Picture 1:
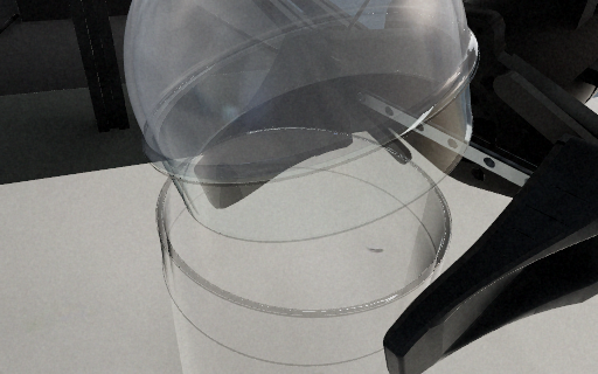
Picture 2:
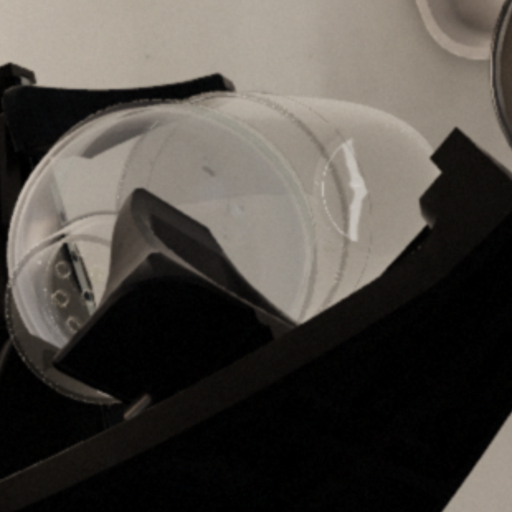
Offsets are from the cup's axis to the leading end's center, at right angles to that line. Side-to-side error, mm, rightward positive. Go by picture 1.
3 mm
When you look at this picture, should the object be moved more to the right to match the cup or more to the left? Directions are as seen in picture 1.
left
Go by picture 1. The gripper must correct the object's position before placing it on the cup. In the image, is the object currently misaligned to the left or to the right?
To the right
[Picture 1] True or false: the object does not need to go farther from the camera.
True
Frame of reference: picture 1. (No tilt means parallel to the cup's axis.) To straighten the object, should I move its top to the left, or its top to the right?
Top to the right
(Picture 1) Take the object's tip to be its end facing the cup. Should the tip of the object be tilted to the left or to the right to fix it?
The tip should be tilted to the left.
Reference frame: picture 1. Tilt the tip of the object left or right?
Left
